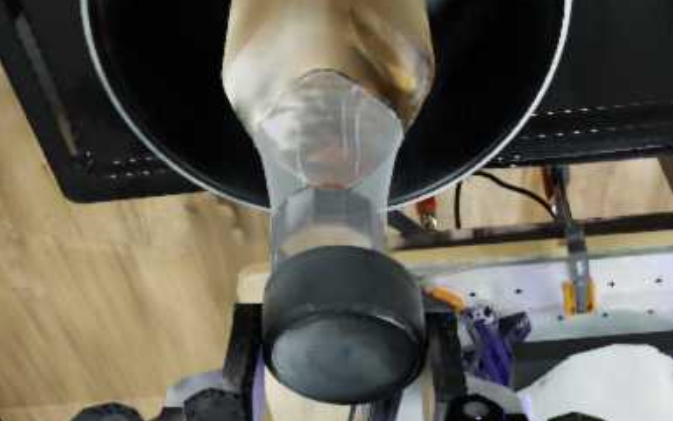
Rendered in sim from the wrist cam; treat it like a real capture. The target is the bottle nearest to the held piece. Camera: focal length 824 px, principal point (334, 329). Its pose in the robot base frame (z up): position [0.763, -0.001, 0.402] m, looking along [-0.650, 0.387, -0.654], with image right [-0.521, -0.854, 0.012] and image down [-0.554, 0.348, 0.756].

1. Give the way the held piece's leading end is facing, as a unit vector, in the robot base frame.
[0.01, -0.01, -1.00]

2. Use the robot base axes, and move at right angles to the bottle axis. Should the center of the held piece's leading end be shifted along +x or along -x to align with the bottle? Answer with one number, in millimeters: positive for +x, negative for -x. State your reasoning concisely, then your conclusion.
Move right ≈ -3.9 mm, along [-0.51, -0.86, 0.00]
Move farther from the camera ≈ 20.1 mm, along [-0.86, 0.51, 0.00]
x: -3.9 × -0.51 + 20.1 × -0.86 = -15.3 mm
So: -15.3

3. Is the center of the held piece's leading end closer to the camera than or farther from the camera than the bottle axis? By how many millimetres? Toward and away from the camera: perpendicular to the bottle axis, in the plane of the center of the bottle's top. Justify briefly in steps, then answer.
Leading end at (342, 299), bottle at (327, 266)
Gap along the axis ≈ 32.2 mm
Pushed straight on, it lands at (340, 214)
Its miss has a component of 52.1 px closer to the camera
Scale that way ≈ 2.59 px/mm
Offset = 52.1 / 2.59 = 20.1 mm
So: Closer, 20.1 mm

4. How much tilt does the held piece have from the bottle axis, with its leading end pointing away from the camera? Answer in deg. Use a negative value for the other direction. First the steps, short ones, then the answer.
If it were straight, the held piece would be seen about 47° from end-on
It's seen about 48° from end-on
Its back end leans 48 - 47 = 1° farther from the camera, so its leading end points closer to the camera
So: -1

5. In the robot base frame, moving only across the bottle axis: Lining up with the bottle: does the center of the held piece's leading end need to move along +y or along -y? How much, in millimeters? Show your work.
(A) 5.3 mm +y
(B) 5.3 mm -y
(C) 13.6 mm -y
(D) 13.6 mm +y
Move right ≈ -3.9 mm, along [-0.51, -0.86, 0.00]
Move farther from the camera ≈ 20.1 mm, along [-0.86, 0.51, 0.00]
y: -3.9 × -0.86 + 20.1 × 0.51 = 13.6 mm
So: D

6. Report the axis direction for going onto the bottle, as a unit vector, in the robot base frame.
[0.00, 0.00, -1.00]
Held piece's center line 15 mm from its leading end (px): (343, 346)
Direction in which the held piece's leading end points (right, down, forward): [-0.01, -0.76, 0.64]
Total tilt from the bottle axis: 1°
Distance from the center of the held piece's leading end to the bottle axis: 20.5 mm
